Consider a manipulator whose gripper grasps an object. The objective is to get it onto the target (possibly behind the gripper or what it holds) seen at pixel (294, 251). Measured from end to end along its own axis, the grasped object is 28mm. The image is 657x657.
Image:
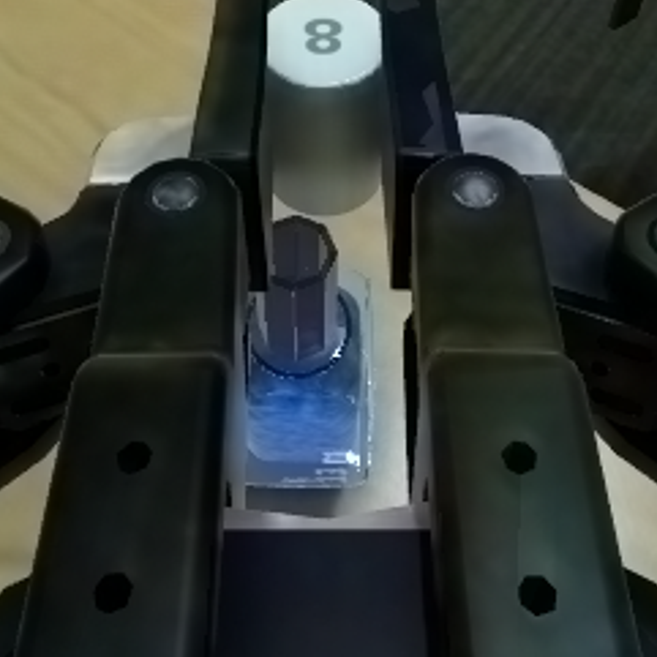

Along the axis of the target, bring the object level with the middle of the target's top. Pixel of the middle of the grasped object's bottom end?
(324, 238)
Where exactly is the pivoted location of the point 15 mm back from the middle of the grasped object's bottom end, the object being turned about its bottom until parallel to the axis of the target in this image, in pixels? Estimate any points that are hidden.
(324, 100)
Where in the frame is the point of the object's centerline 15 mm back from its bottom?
(324, 99)
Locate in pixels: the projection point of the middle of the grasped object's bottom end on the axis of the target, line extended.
(291, 178)
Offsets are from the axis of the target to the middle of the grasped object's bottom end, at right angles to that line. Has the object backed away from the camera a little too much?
Yes
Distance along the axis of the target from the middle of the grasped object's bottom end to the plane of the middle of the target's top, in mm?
20 mm
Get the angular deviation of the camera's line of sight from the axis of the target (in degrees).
30
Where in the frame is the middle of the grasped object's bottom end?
(324, 165)
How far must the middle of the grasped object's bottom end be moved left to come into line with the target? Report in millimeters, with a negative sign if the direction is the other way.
5
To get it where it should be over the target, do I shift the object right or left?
left
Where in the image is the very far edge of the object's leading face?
(322, 116)
